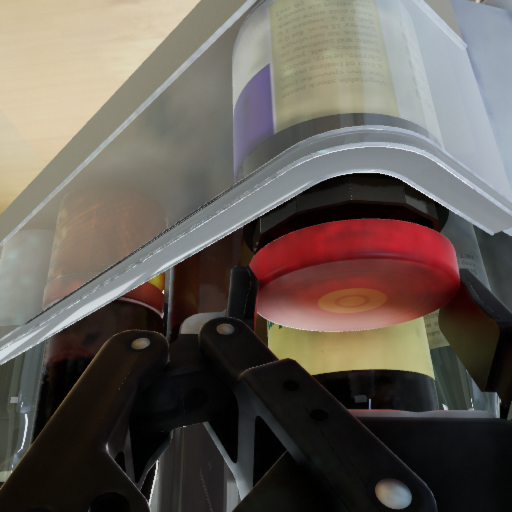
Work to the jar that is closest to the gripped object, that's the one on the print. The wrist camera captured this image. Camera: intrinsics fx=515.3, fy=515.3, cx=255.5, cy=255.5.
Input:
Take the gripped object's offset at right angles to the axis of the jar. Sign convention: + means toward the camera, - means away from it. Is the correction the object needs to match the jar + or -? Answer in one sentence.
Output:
The correction is +.
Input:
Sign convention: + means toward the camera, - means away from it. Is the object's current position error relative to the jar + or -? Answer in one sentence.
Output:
The error is -.
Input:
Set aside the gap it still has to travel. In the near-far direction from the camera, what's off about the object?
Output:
It's too far from the camera.
